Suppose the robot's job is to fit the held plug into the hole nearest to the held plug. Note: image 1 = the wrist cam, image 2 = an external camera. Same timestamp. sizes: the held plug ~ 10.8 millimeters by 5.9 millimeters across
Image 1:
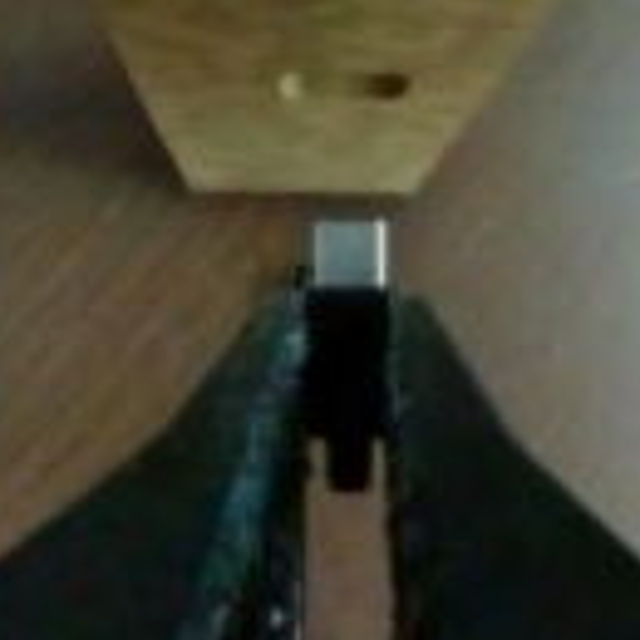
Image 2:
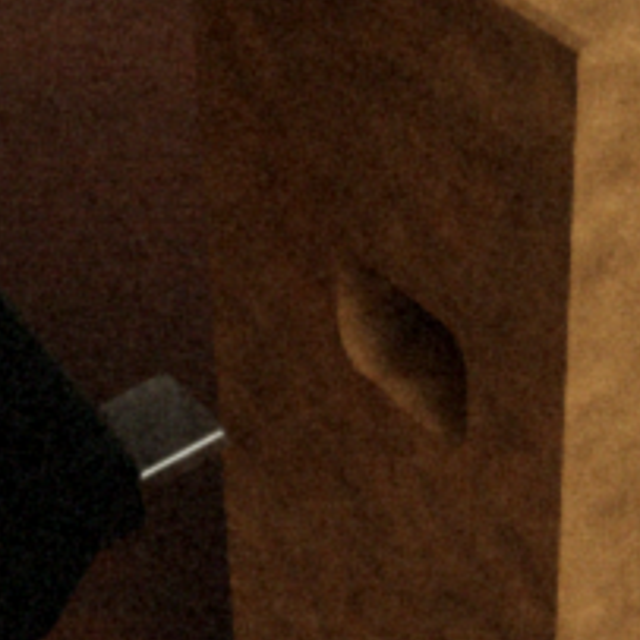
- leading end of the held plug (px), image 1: (350, 222)
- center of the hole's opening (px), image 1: (344, 86)
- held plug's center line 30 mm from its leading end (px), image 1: (349, 476)
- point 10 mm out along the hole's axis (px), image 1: (344, 165)
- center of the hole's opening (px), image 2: (400, 348)
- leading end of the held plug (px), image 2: (197, 408)
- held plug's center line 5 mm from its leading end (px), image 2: (134, 443)
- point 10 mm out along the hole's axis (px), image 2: (287, 401)
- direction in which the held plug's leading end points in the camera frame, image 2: [0.73, -0.43, 0.53]
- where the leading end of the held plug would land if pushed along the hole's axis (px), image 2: (403, 314)
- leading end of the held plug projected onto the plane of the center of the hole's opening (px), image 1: (350, 78)
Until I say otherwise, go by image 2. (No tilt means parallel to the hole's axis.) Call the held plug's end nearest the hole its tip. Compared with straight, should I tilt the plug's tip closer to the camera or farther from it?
Farther from the camera.
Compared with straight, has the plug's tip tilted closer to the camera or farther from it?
Closer to the camera.
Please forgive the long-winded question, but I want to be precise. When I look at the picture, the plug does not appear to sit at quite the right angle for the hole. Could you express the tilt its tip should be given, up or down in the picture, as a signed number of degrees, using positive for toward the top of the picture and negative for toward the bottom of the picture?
-4°
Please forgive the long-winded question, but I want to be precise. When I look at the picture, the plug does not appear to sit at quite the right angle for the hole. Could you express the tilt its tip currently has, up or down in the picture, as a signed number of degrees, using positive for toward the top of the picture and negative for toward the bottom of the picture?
+4°
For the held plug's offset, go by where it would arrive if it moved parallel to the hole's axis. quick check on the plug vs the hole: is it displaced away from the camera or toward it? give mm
toward the camera, 3 mm
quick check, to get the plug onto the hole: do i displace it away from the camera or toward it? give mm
away from the camera, 3 mm
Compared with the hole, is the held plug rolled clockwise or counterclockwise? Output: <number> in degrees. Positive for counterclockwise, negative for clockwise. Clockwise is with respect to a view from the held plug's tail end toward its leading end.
-2
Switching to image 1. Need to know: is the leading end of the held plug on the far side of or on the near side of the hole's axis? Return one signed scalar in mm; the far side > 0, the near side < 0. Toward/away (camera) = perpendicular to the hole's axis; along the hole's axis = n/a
-3
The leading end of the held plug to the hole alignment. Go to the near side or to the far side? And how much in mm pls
far side, 3 mm
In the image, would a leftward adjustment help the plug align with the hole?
Yes
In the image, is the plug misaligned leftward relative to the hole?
No
